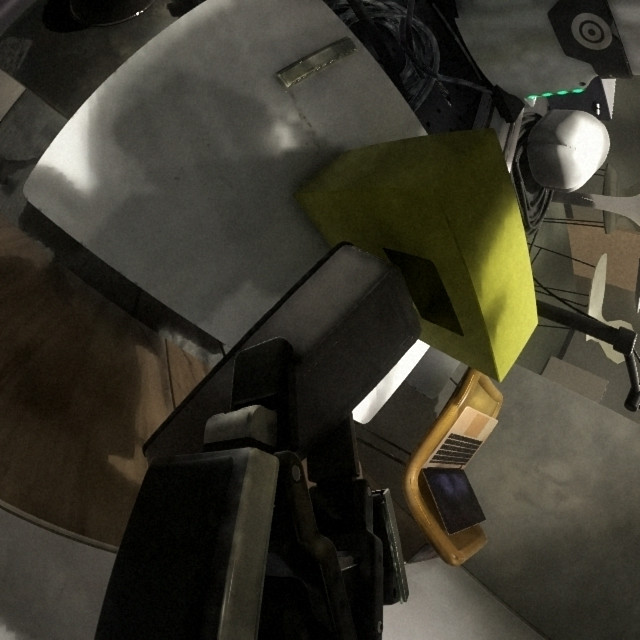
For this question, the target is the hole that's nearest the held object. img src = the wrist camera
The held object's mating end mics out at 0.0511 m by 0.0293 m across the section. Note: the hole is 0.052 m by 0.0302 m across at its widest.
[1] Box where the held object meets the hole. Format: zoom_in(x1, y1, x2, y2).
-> zoom_in(240, 150, 520, 430)
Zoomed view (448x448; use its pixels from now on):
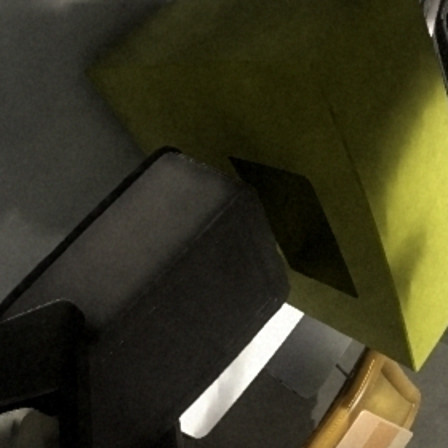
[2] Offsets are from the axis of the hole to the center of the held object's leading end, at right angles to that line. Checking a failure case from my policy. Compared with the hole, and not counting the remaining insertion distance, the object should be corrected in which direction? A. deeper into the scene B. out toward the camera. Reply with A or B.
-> A
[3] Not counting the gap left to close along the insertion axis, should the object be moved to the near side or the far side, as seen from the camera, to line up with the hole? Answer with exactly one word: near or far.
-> far
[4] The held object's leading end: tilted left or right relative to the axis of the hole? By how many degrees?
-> 1 degree right
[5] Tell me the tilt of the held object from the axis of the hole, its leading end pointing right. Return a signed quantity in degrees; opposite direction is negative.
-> 1
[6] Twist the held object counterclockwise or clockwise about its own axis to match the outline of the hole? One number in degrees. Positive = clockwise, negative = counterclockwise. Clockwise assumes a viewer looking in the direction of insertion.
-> -12
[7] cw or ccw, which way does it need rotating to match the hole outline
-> ccw
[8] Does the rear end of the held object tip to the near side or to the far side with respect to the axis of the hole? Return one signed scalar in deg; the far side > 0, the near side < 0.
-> 1
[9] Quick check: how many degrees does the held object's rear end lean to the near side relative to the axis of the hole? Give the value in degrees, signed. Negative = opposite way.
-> -1
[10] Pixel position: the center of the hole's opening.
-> (298, 230)
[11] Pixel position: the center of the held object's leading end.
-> (239, 216)
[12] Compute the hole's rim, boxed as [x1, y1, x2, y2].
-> [226, 155, 360, 300]
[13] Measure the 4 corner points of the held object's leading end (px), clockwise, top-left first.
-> (173, 142), (257, 178), (296, 285), (227, 243)
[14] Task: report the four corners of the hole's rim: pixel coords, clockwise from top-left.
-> (226, 155), (306, 173), (360, 300), (291, 269)
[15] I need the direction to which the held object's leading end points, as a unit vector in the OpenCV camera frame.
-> [0.69, -0.71, 0.11]
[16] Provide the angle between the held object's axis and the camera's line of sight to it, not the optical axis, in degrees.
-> 70
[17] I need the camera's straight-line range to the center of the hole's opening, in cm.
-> 14.8 cm
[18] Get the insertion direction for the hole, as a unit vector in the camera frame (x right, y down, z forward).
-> [0.68, -0.72, 0.13]
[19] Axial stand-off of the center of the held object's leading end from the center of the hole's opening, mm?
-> 12.5 mm
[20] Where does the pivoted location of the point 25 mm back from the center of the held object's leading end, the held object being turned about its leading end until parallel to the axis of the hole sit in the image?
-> (177, 284)
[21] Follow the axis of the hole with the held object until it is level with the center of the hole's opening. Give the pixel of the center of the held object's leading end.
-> (267, 185)
